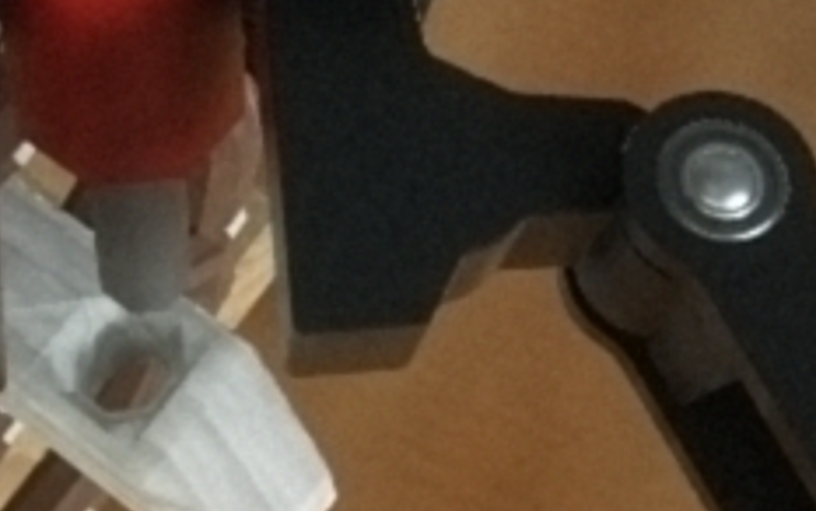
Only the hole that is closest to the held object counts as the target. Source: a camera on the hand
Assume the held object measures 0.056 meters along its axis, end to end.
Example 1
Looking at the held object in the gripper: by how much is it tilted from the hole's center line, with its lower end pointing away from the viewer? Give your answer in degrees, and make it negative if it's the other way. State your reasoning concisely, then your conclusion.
Lower end at [146, 296]
30 mm back along its center line: [124, 61]
If it were straight, that would be at [69, 106]
The difference has a component of 21.7 px away from the viewer
At about 15.84 px/mm, that's 21.7 / 15.84 = 1.4 mm
Its rear end leans asin(1.4 / 30) = 3° that way, so its lower end points toward the viewer
Answer: -3
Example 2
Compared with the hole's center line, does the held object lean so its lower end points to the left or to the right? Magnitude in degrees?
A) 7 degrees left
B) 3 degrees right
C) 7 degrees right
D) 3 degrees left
A
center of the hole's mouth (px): [118, 357]
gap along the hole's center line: 10.4 mm
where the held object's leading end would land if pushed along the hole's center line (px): [167, 348]
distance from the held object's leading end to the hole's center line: 3.6 mm
